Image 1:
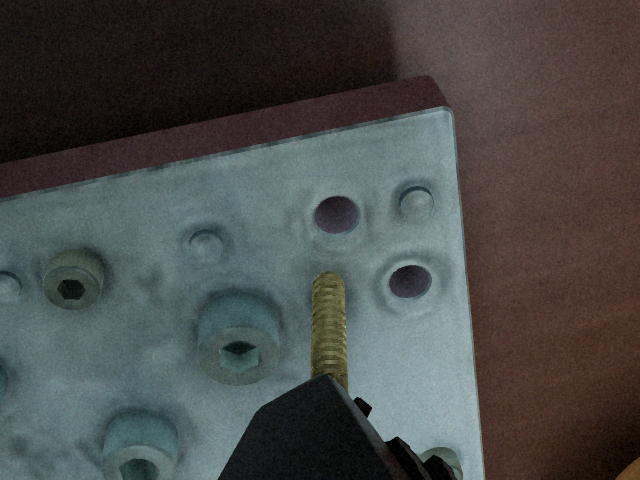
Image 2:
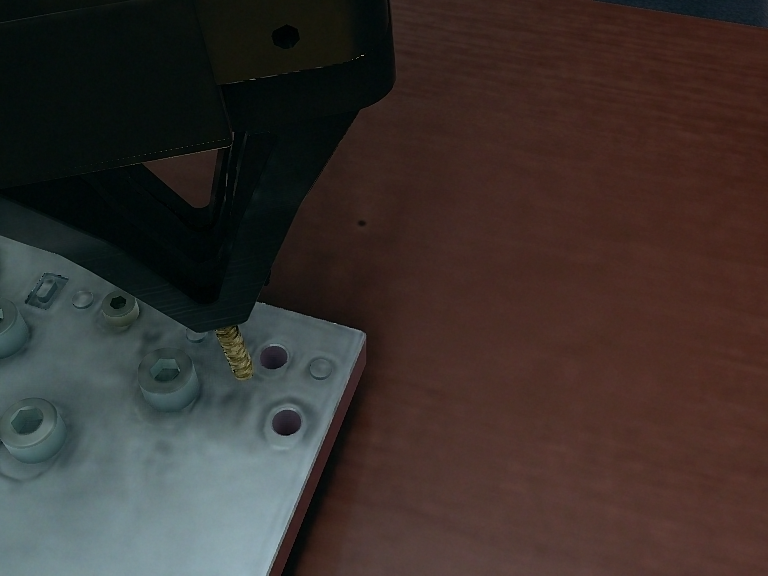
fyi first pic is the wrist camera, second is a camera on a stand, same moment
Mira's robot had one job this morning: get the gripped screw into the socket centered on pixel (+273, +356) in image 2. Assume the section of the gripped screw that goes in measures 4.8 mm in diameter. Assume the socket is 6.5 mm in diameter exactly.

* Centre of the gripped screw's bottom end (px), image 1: (328, 279)
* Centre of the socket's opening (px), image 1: (336, 216)
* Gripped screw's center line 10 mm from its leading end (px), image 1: (329, 324)
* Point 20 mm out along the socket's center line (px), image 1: (355, 299)
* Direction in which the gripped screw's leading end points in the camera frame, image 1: [0.00, -0.59, 0.81]
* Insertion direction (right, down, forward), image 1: [-0.10, -0.55, 0.83]
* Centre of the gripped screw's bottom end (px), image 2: (245, 374)
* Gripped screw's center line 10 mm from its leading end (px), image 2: (235, 349)
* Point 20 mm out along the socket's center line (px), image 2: (265, 306)
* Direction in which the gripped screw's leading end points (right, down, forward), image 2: [0.10, 0.61, 0.79]
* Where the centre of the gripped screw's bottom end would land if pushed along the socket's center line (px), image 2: (247, 382)
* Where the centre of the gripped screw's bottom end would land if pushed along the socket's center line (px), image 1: (325, 266)

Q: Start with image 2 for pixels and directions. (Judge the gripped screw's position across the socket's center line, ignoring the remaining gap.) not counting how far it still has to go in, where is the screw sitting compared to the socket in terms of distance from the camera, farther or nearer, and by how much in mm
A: nearer, 6 mm

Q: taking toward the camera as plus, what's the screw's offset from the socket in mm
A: +6 mm

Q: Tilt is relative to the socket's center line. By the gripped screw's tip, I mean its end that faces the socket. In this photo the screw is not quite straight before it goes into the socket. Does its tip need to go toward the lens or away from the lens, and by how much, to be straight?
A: Away from the lens, 2°

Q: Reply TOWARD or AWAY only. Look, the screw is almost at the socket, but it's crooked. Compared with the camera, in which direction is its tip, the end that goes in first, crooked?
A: TOWARD
